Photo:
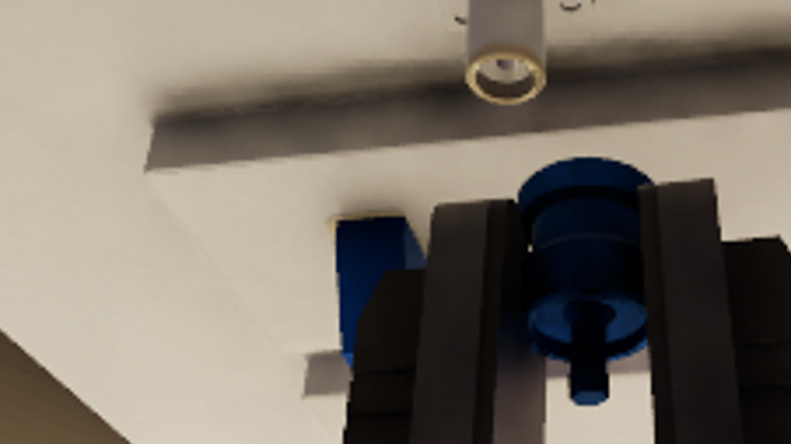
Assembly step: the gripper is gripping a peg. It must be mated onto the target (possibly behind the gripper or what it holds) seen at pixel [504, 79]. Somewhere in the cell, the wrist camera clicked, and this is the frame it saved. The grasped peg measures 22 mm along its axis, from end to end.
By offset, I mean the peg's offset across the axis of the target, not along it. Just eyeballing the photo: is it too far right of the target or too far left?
It's too far right.
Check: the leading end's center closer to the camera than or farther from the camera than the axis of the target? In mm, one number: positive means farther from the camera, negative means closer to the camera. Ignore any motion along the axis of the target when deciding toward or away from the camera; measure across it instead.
1
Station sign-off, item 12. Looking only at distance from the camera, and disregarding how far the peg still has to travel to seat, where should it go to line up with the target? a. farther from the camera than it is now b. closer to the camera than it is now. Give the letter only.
b
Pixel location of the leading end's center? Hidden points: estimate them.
[588, 197]
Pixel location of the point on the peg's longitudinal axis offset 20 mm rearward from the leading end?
[590, 379]
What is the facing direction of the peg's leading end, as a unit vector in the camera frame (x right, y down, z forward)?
[0.00, -0.87, 0.50]
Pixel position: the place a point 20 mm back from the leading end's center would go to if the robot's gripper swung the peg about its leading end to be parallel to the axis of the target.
[590, 380]
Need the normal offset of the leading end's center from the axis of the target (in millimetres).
9 mm
